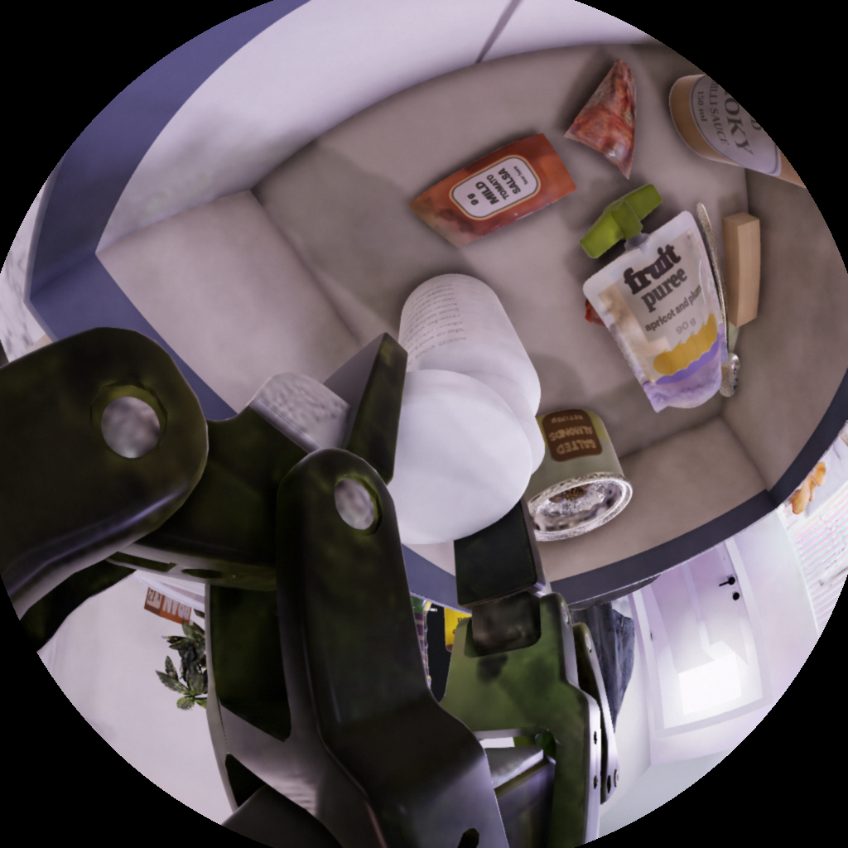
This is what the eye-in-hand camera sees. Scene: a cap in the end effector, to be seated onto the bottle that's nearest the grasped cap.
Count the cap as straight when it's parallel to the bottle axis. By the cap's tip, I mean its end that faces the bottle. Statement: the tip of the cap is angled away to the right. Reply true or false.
false
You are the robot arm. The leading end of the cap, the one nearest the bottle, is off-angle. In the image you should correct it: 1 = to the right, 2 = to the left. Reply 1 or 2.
1
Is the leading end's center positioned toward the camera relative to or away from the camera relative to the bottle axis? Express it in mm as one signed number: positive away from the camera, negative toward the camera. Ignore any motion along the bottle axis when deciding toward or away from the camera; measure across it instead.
-14.8
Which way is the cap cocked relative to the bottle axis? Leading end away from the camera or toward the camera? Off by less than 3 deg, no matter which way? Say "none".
Away
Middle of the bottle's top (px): (478, 463)
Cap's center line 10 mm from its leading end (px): (430, 484)
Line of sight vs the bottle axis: 54 deg
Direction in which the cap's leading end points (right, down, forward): [-0.07, -0.58, 0.81]
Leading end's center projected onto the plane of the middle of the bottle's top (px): (426, 435)
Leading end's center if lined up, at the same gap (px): (481, 482)
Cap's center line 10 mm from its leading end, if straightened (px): (427, 489)
